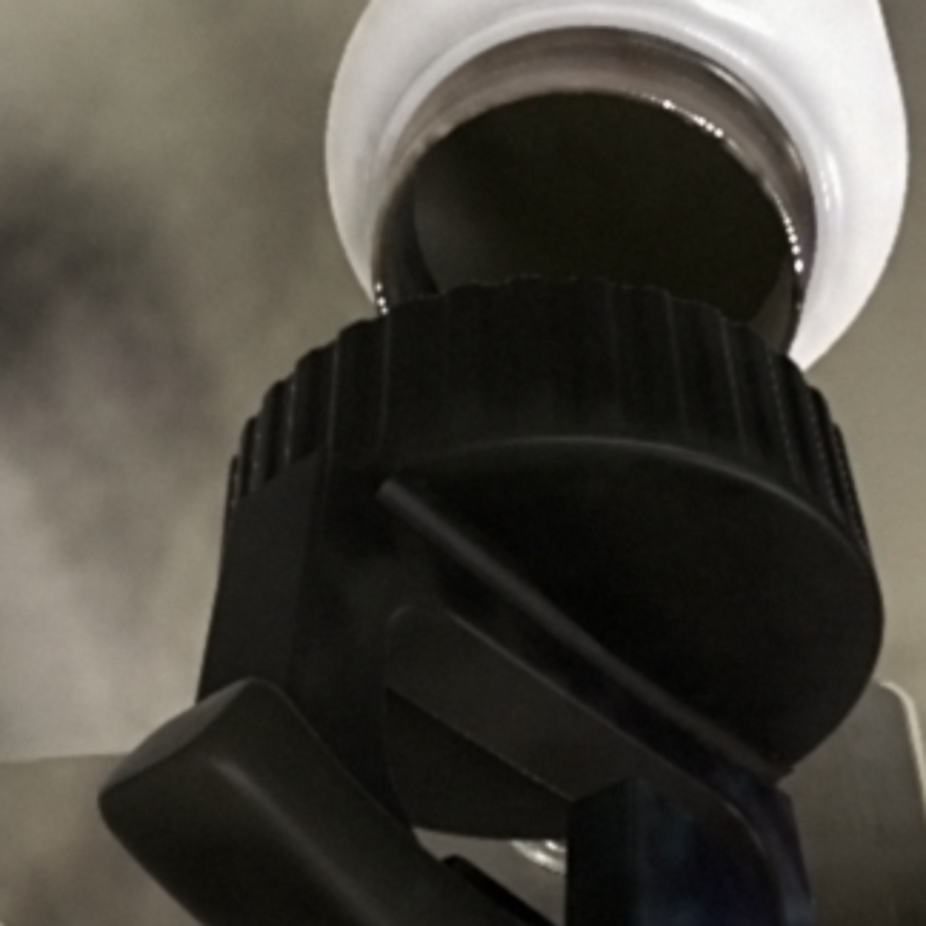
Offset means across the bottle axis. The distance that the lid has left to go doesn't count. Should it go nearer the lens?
Yes
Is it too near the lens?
No
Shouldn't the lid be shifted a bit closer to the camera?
Yes
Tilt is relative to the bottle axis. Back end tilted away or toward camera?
away
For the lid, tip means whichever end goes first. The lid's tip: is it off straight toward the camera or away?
Toward, by 6°.
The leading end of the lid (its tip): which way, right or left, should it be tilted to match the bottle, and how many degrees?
Right, 11°
